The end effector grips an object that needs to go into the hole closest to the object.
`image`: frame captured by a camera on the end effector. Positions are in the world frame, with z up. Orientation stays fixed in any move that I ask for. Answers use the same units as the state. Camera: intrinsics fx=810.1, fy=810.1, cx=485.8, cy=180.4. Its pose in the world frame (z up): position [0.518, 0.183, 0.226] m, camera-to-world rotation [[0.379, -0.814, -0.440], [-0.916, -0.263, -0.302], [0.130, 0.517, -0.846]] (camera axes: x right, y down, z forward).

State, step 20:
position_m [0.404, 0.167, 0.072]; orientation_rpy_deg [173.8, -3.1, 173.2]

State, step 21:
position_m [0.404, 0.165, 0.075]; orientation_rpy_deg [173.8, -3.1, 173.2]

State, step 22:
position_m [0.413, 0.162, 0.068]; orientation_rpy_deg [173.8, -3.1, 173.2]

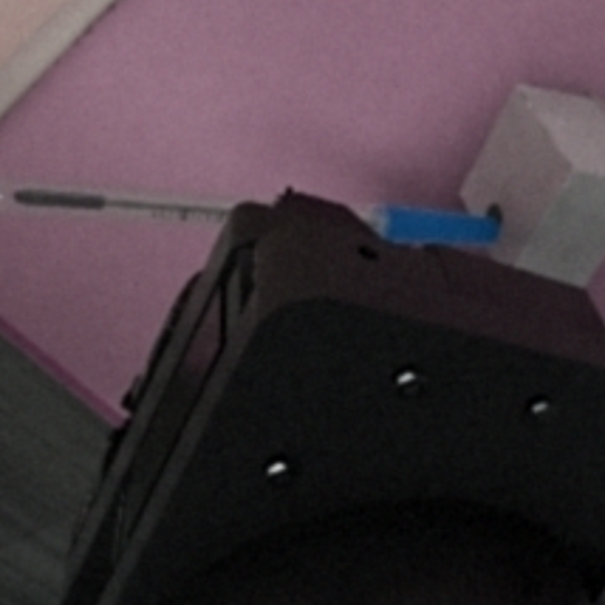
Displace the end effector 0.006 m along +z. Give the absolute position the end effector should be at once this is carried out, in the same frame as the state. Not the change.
[0.413, 0.162, 0.074]
